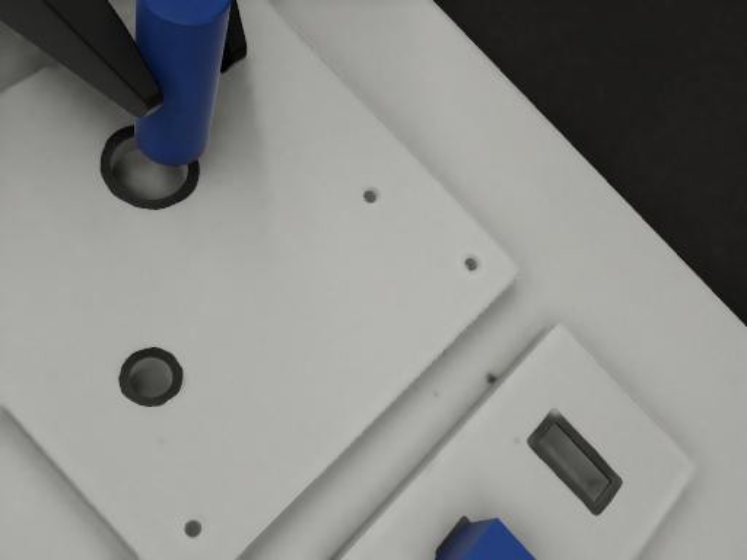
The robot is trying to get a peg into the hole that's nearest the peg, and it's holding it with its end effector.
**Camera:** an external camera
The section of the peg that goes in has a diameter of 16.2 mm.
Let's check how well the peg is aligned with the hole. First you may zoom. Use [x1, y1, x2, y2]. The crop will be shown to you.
[0, 0, 320, 320]
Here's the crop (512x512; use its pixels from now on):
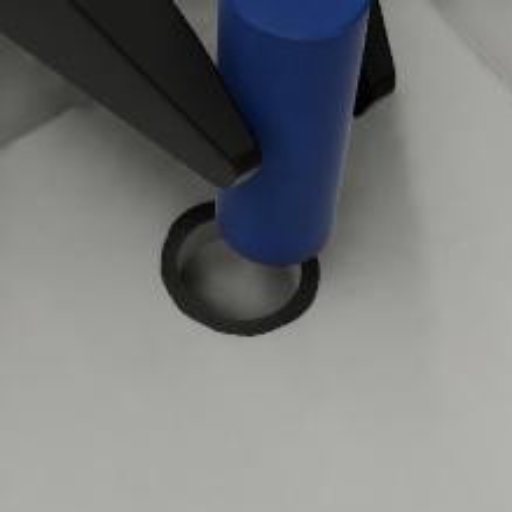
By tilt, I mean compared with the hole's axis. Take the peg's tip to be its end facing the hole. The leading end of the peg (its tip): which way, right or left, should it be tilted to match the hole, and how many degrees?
Left, 2°
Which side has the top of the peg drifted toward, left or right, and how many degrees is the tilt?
Left, 2°
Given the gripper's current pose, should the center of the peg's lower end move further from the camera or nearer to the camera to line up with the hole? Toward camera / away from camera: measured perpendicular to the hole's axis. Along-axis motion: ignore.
Nearer
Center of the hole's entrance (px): (240, 265)
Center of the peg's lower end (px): (275, 217)
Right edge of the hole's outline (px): (301, 276)
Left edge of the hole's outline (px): (177, 254)
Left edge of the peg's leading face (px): (215, 207)
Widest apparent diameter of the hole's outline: 125 px
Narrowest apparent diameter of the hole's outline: 106 px
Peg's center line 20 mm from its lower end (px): (282, 134)
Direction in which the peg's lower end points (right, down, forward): [-0.27, 0.37, 0.89]
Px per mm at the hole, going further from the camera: 6.2
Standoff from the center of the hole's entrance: 6.7 mm
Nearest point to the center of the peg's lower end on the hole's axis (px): (243, 243)
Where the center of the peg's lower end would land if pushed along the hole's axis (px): (271, 240)
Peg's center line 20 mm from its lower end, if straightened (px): (288, 139)
